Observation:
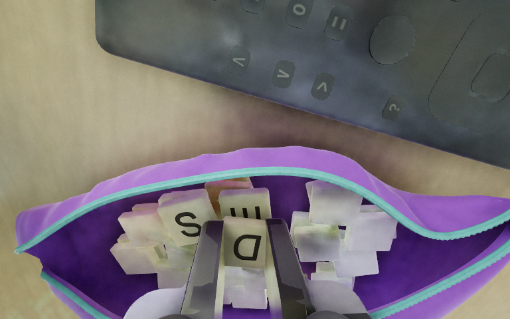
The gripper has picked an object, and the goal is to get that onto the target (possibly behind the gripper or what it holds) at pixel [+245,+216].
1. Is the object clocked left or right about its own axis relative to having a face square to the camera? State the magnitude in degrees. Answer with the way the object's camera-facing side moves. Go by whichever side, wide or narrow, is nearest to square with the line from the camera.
right, 11°
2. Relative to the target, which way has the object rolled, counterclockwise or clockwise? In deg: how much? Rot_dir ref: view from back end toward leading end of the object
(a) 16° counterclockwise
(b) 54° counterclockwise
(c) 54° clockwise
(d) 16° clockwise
d
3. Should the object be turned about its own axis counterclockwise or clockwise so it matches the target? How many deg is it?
counterclockwise, 16°
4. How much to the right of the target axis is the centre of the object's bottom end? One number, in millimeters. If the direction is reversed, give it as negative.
1.3
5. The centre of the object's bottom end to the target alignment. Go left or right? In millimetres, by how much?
left, 1.3 mm
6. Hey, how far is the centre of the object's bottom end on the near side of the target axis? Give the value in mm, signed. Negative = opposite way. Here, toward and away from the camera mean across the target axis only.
-7.4
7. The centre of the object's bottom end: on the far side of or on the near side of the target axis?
far side
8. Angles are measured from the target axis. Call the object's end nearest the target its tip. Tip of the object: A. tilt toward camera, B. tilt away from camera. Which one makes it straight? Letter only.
A
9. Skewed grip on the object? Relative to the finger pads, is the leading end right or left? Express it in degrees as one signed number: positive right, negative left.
0
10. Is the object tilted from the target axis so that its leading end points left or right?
left
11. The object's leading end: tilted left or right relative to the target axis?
left
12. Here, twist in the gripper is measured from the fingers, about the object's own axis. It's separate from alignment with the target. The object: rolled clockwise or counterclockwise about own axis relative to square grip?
clockwise
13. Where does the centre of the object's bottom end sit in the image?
(245, 239)
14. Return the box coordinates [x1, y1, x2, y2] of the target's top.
[216, 193, 272, 236]
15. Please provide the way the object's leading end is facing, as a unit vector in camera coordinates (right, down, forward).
[-0.06, -0.32, 0.95]
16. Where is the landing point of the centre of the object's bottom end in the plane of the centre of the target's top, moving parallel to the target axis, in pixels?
(246, 231)
